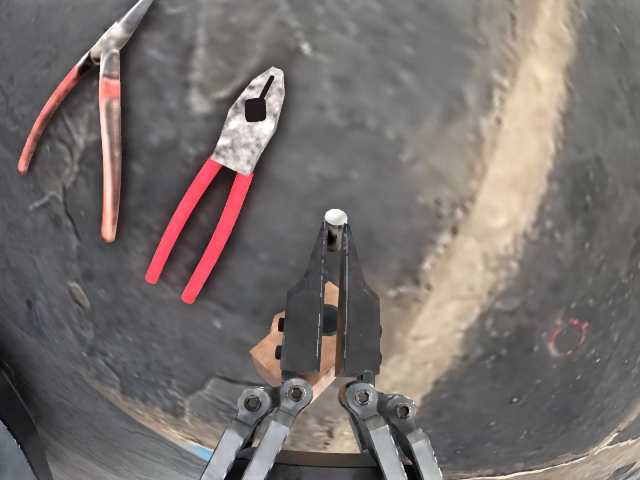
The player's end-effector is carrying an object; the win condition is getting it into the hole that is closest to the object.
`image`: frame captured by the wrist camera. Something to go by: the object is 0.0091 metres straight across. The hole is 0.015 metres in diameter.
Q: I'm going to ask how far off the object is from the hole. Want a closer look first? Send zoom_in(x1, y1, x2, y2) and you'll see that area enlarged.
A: zoom_in(230, 200, 430, 400)
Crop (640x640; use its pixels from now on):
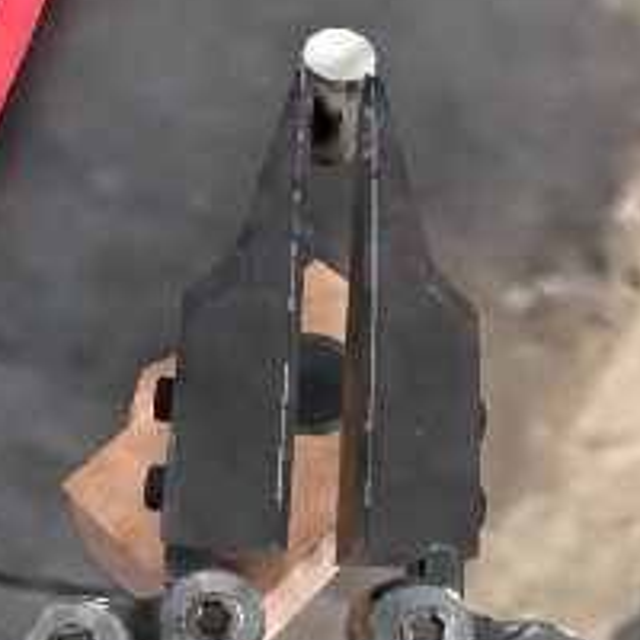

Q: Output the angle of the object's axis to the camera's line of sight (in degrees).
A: 39 deg

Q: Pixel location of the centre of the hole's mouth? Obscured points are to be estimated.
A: (310, 383)

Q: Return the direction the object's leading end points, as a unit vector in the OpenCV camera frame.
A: [-0.05, 0.63, 0.78]

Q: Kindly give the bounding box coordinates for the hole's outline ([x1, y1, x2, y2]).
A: [262, 342, 358, 425]

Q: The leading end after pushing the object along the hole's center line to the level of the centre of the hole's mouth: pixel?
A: (313, 274)

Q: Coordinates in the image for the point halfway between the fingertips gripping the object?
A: (337, 69)

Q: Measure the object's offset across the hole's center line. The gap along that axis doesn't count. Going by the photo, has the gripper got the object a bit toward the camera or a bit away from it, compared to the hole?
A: A bit away from the camera, 20.5 mm.

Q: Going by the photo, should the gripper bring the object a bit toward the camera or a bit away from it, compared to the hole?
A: A bit toward the camera, 20.5 mm.

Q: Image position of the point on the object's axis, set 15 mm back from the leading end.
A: (337, 68)

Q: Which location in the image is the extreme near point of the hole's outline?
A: (305, 426)

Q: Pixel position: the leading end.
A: (328, 141)
